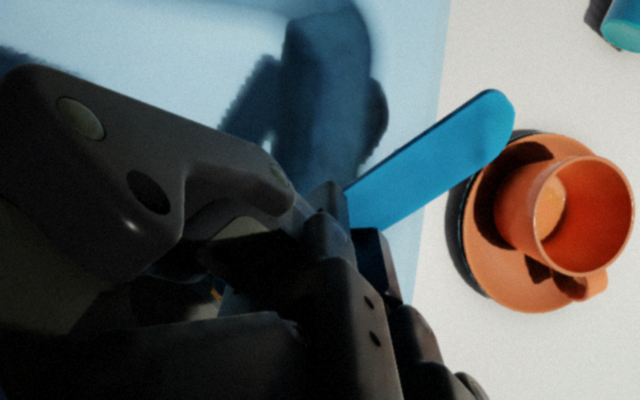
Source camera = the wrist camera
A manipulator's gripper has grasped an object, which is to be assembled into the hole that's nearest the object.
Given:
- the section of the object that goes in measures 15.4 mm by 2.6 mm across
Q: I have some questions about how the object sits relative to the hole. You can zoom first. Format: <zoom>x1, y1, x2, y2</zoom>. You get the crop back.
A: <zoom>170, 260, 280, 370</zoom>
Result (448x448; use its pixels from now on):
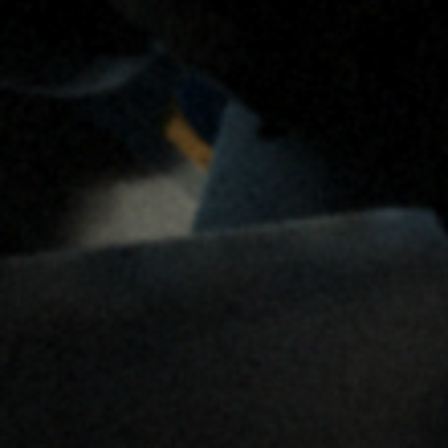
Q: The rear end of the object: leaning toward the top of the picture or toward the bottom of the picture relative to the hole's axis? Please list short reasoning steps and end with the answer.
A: Leading end at (222, 146)
10 mm back along its center line: (308, 89)
If it were straight, that would be at (305, 76)
The difference has a component of 12.2 px toward the bottom of the picture
At about 13.0 px/mm, that's 12.2 / 13.0 = 0.9 mm
Its rear end leans asin(0.9 / 10) = 5° that way, so its leading end points toward the top of the picture
=> down
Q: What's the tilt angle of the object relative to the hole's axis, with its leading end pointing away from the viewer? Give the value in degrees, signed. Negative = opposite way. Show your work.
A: If it were straight, the object would be seen about 54° from end-on
It's seen about 50° from end-on
Its rear end leans 54 - 50 = 4° toward the viewer, so its leading end points away from the viewer
=> 4
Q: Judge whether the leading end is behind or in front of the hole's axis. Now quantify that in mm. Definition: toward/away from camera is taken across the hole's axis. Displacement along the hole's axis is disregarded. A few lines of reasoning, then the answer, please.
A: Leading end at (222, 146), hole at (254, 184)
Gap along the axis ≈ 1.7 mm
Pushed straight in, it lands at (208, 157)
Its miss has a component of 17.6 px toward the viewer
Scale that way ≈ 7.59 px/mm
Offset = 17.6 / 7.59 = 2.3 mm
=> 2.3 mm in front
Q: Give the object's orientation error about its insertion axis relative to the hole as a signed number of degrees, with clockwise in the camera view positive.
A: -7°
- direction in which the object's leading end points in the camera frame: [-0.74, 0.51, 0.44]
